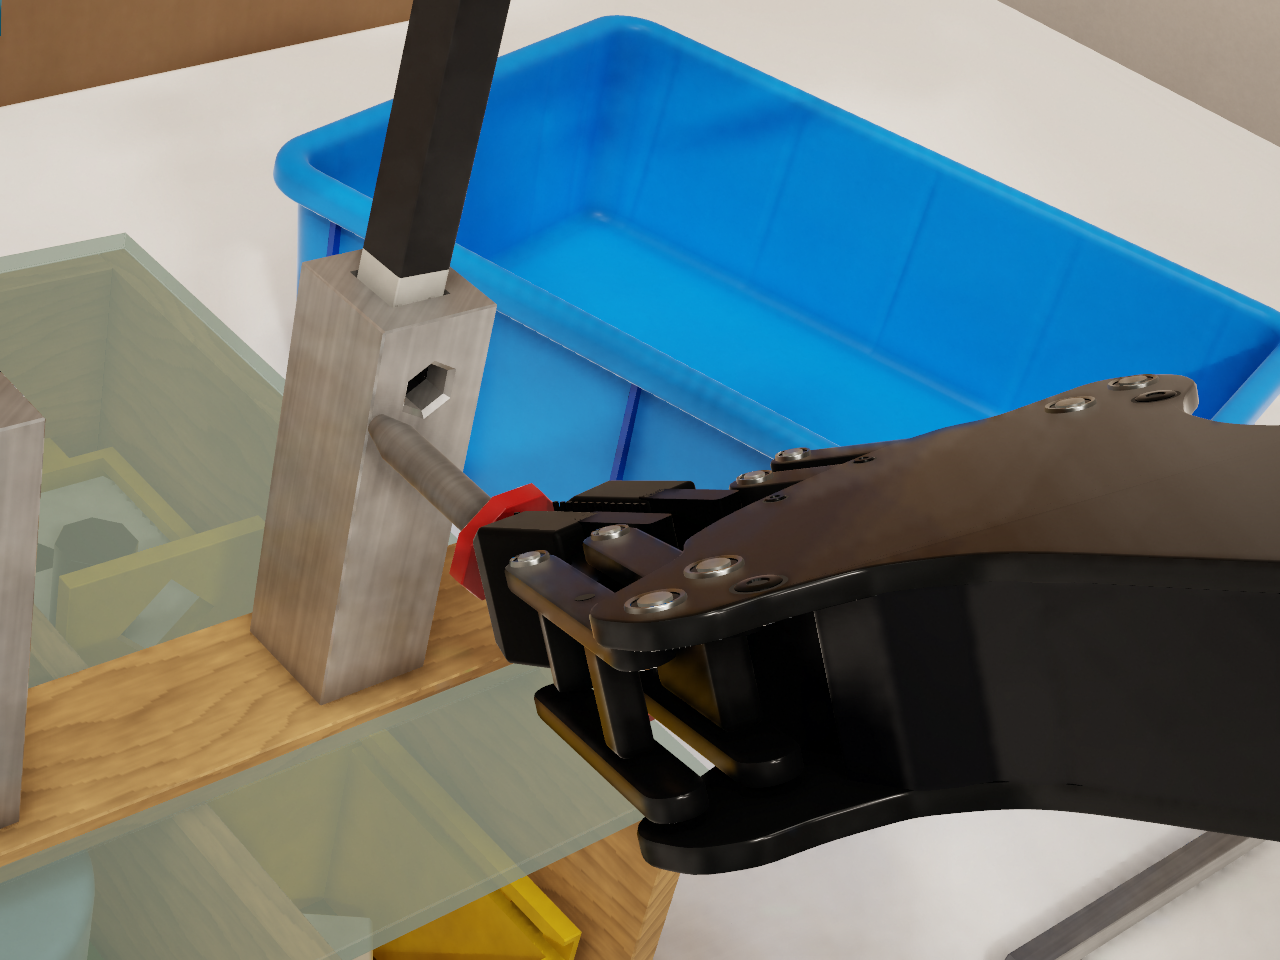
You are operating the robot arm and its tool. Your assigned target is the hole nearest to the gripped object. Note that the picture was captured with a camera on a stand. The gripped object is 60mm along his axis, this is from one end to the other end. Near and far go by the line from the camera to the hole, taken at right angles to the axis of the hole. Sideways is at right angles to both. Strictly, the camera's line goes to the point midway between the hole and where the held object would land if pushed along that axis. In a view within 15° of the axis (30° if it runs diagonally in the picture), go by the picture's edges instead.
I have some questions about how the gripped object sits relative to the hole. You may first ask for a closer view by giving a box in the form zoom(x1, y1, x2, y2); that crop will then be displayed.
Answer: zoom(210, 240, 550, 580)
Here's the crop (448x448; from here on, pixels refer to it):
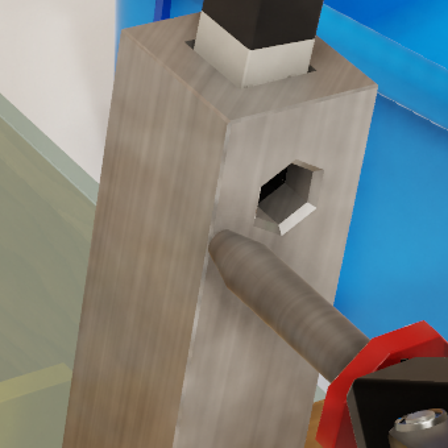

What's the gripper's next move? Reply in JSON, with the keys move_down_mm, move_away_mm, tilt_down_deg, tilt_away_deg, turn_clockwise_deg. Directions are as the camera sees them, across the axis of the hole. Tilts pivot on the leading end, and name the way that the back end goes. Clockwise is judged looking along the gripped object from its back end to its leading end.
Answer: {"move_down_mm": -8.3, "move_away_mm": 5.5, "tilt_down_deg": 0, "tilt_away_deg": -3, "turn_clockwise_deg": 0}
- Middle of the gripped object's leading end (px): (219, 241)
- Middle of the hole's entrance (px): (288, 197)
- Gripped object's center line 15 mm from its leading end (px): (307, 321)
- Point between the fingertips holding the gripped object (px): (409, 428)
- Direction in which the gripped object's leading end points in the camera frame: [-0.66, -0.56, 0.49]
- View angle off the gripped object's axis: 54°
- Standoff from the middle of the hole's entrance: 1.4 mm
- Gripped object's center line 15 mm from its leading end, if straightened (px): (305, 318)
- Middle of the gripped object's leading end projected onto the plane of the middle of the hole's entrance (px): (211, 234)
